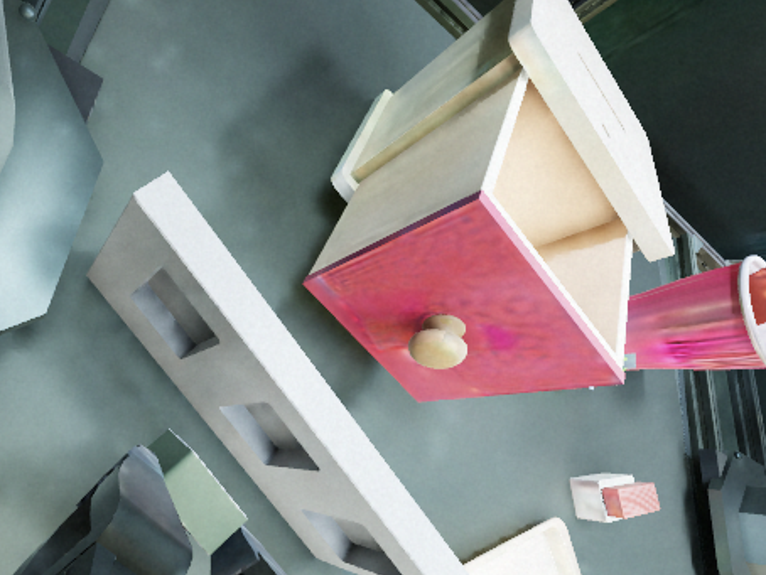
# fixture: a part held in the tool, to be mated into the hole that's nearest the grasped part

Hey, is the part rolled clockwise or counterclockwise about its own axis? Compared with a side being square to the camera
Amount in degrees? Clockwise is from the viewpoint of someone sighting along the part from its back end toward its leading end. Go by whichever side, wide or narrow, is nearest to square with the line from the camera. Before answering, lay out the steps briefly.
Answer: Across its leading end, its midline runs from (179, 437) to (230, 501)
Square to the camera, that would run from (176, 435) to (236, 506)
So it's rolled about 28° clockwise
Final answer: 28° clockwise
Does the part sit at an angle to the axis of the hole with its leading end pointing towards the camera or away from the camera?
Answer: Towards
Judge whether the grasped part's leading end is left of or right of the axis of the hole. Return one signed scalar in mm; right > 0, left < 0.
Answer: -10.6
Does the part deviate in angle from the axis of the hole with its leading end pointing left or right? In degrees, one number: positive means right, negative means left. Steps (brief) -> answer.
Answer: Leading end at (205, 470)
10 mm back along its center line: (187, 485)
If it were straight, that would be at (190, 487)
The difference has a component of 3.3 px left
At about 2.48 px/mm, that's 3.3 / 2.48 = 1.3 mm
Its back end leans asin(1.3 / 10) = 7° that way, so its leading end points right
Final answer: +7
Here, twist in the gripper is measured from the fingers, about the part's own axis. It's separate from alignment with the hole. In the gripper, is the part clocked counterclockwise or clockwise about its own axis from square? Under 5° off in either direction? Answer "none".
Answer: none
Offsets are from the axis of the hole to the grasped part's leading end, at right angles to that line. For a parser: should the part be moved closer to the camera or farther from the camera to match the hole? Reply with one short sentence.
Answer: It should be moved farther from the camera.
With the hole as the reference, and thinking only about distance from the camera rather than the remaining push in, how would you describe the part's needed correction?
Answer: Further from the camera
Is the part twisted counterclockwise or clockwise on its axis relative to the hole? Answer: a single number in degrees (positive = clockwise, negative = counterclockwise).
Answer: +5
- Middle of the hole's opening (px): (266, 436)
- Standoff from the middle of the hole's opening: 34.7 mm
